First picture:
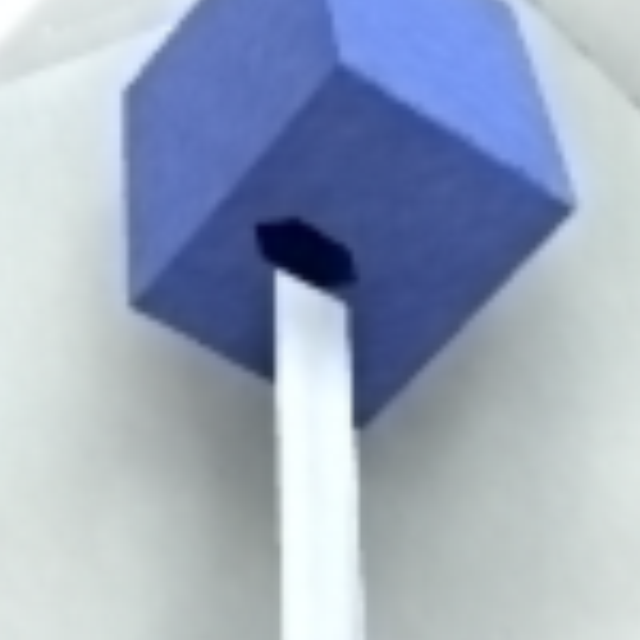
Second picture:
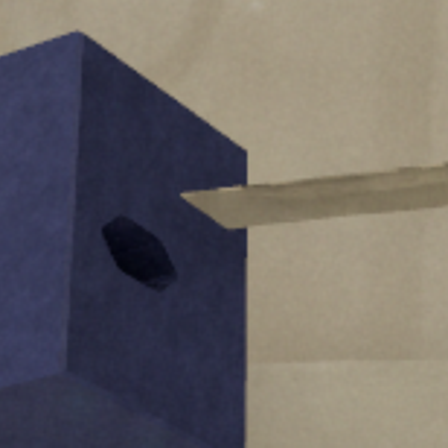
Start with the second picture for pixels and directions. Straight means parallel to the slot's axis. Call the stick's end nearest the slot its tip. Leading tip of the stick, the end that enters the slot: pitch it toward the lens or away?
Toward the lens
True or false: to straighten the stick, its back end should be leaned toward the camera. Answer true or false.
false
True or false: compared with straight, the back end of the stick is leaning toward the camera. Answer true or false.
true
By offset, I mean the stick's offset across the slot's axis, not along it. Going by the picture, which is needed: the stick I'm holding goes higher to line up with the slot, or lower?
lower
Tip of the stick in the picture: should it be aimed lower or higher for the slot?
lower
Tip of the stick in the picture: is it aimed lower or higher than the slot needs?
higher
